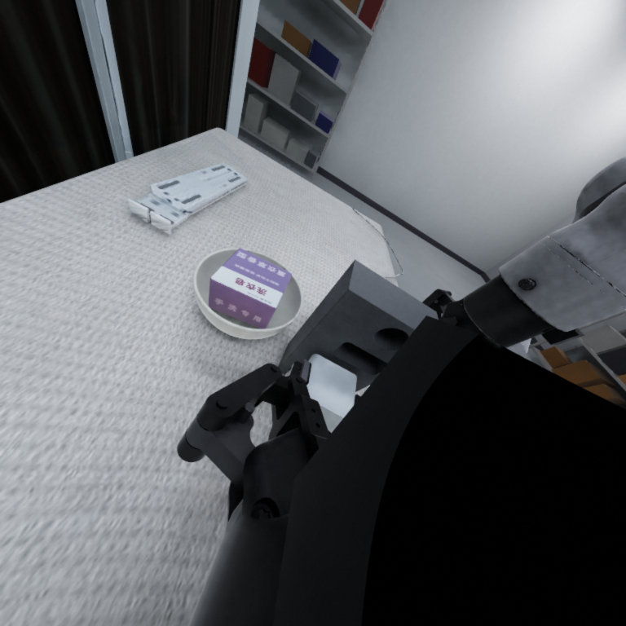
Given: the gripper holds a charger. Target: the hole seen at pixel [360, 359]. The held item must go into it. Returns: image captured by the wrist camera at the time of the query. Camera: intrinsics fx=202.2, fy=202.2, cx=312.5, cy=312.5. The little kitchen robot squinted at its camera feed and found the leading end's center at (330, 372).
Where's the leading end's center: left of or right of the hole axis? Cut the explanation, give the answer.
left
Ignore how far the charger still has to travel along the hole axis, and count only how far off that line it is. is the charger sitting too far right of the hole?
no
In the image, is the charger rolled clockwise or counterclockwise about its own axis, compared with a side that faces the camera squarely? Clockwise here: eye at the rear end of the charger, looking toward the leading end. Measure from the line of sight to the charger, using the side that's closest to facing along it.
clockwise
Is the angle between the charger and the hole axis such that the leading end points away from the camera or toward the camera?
away
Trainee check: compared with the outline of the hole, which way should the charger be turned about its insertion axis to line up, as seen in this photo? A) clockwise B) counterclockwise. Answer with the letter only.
A
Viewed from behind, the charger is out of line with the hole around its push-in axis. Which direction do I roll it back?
Clockwise
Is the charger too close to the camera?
No.
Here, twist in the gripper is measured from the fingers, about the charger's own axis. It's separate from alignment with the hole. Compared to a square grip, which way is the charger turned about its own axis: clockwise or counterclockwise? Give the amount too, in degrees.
counterclockwise, 7°
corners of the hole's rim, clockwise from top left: (330, 353), (346, 340), (392, 366), (372, 376)
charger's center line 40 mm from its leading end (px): (321, 406)
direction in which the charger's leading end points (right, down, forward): [0.27, -0.46, 0.85]
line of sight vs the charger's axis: 45°
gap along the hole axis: 9.4 mm
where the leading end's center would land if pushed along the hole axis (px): (332, 364)
